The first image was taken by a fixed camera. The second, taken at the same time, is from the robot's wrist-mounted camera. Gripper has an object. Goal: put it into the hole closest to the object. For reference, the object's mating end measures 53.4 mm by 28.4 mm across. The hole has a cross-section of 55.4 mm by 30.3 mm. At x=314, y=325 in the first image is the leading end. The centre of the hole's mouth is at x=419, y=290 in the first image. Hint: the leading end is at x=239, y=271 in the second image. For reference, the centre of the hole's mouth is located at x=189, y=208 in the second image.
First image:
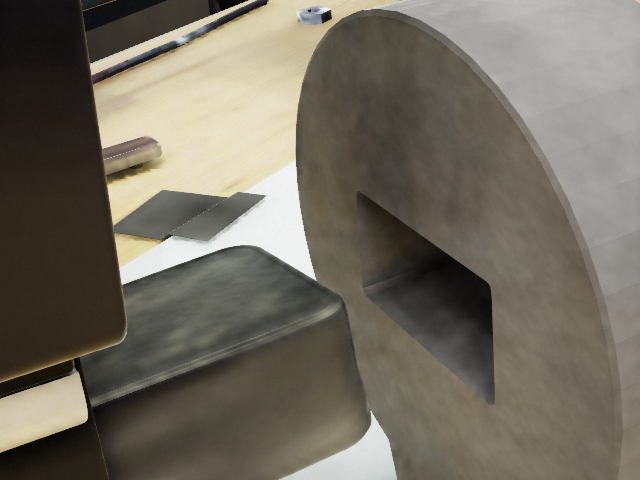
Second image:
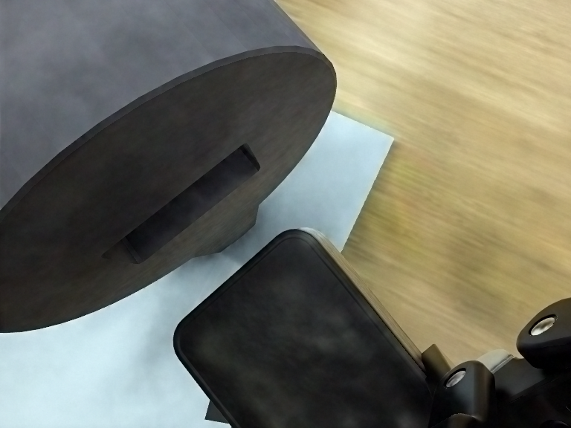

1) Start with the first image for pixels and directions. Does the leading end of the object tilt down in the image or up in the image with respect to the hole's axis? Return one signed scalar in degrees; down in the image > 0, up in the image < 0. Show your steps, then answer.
Leading end at x=314, y=325
30 mm back along its center line: x=184, y=378
If it were straight, that would be at x=183, y=375
The difference has a component of 3.3 px down in the image
At about 4.99 px/mm, that's 3.3 / 4.99 = 0.7 mm
Its back end leans asin(0.7 / 30) = 1° that way, so its leading end points up in the image
So: -1

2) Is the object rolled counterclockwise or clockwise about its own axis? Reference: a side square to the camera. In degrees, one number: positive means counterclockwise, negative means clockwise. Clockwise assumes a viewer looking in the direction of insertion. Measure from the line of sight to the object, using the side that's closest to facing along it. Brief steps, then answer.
Across its leading end, its midline runs from x=302, y=266 to x=326, y=382
Square to the camera, that would run from x=290, y=265 to x=339, y=387
So it's rolled about 27° clockwise
So: -27

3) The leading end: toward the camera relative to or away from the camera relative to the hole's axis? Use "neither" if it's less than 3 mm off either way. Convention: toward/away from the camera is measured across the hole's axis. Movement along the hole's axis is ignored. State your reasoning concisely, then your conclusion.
The first image: leading end at x=314, y=325, hole at x=419, y=290
The second image: leading end at x=239, y=271, hole at x=189, y=208
Let g be the gap along the axis, d the offset away from the first image's camera, and s the offset downward in the first image
s ≈ -0.9 mm
In the first image it looks 23.4 mm out along the axis: 0.9 g + 0.44 d = 23.4
In the second image it looks 0.5 mm across the axis (right is positive): -0.73 d + 0.69 s = 0.5
Solving: g = 26.8 mm, d = -1.5 mm
So: neither

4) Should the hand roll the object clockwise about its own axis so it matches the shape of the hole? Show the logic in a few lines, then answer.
Across its leading end, its midline runs from x=302, y=266 to x=326, y=382
Matched to the hole, that would run from x=307, y=270 to x=321, y=378
So it's rolled about 10° counterclockwise
So: Yes

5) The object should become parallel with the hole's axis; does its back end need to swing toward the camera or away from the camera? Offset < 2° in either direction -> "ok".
ok

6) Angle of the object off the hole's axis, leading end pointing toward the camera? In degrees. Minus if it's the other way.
-1
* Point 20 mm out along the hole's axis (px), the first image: x=341, y=320
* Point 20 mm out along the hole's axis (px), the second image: x=226, y=256
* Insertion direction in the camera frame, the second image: [-0.63, -0.76, 0.17]
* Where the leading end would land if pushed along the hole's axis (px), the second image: x=189, y=205
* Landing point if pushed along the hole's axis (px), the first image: x=420, y=286
